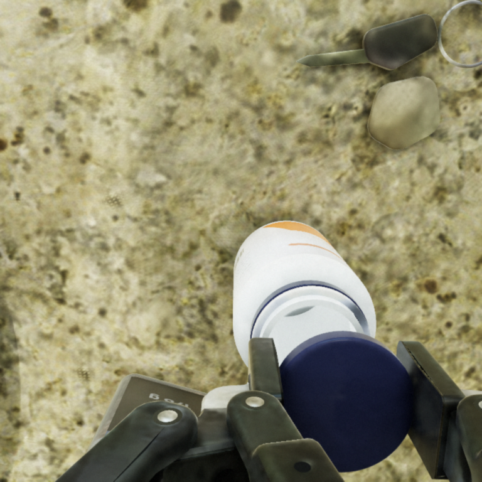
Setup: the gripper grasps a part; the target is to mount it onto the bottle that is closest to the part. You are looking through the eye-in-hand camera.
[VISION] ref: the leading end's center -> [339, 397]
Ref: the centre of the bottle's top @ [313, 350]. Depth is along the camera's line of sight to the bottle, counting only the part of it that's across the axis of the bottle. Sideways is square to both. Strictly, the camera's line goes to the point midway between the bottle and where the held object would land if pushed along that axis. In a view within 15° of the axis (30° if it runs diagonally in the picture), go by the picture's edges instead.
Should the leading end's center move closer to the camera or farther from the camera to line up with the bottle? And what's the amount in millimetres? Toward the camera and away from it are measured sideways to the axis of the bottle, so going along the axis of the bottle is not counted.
closer, 8 mm
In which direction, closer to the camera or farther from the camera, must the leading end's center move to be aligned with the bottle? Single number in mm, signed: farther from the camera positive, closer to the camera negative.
-8
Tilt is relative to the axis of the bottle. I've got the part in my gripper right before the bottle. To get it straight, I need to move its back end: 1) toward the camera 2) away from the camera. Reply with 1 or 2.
2
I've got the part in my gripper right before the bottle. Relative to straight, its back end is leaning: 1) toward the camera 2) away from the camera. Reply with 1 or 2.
1
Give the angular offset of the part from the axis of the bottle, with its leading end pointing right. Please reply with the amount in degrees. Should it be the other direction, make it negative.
-1
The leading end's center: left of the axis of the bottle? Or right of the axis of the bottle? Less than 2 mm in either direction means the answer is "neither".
right
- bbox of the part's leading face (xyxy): [271, 330, 408, 460]
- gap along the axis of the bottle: 18 mm
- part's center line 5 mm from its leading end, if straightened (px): [343, 405]
